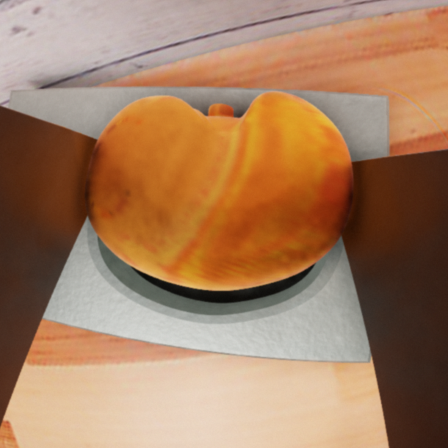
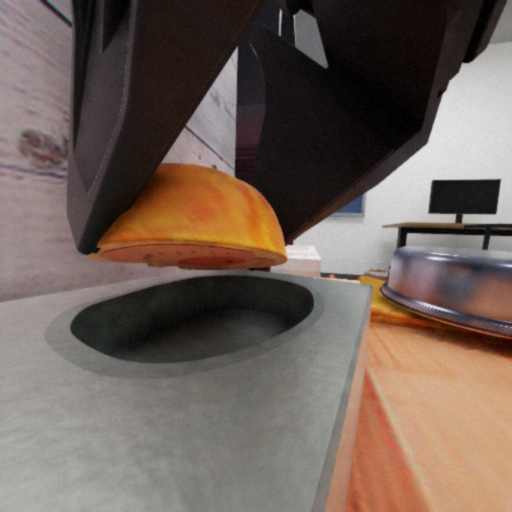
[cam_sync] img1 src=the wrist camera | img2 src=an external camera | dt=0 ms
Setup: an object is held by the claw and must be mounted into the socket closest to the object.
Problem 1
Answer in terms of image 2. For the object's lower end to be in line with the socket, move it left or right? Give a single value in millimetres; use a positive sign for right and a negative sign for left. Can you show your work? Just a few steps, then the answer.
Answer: Leading end at [207, 262], socket at [220, 296]
Gap along the axis ≈ 8.7 mm
Pushed straight in, it lands at [206, 290]
Its miss has a component of 13.7 px left
Scale that way ≈ 3.38 px/mm
Offset = 13.7 / 3.38 = 4.1 mm
Answer: 4.1

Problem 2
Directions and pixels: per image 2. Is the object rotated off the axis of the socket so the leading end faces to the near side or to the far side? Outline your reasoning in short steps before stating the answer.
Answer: If it were straight, the object would be seen about 82° from end-on
It's seen about 97° from end-on
Its rear end leans 97 - 82 = 15° to the far side, so its leading end points to the near side
Answer: Near side

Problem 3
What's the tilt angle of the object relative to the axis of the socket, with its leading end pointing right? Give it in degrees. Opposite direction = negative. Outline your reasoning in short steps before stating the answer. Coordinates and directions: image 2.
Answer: Leading end at [207, 262]
20 mm back along its center line: [207, 201]
If it were straight, that would be at [208, 197]
The difference has a component of 1.6 px left
At about 3.26 px/mm, that's 1.6 / 3.26 = 0.5 mm
Its rear end leans asin(0.5 / 20) = 1° that way, so its leading end points right
Answer: 1

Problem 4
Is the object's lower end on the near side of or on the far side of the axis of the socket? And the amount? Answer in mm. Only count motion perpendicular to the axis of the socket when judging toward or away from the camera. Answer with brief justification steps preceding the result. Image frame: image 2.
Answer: Leading end at [207, 262], socket at [220, 296]
Gap along the axis ≈ 8.7 mm
Pushed straight in, it lands at [206, 290]
Its miss has a component of 6.7 px to the far side
Scale that way ≈ 0.87 px/mm
Offset = 6.7 / 0.87 = 7.7 mm
Answer: Far side, 7.7 mm
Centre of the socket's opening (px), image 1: [209, 224]
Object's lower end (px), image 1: [219, 195]
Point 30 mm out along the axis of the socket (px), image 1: [183, 228]
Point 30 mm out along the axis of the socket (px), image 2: [222, 189]
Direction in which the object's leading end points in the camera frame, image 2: [0.03, 0.99, -0.14]
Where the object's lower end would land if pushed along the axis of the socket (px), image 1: [223, 196]

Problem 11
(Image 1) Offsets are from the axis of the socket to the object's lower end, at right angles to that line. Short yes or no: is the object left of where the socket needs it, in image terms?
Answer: No

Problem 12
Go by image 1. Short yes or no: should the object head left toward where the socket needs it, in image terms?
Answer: Yes

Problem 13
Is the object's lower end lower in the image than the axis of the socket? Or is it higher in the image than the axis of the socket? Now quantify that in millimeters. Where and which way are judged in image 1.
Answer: Higher, 7.7 mm
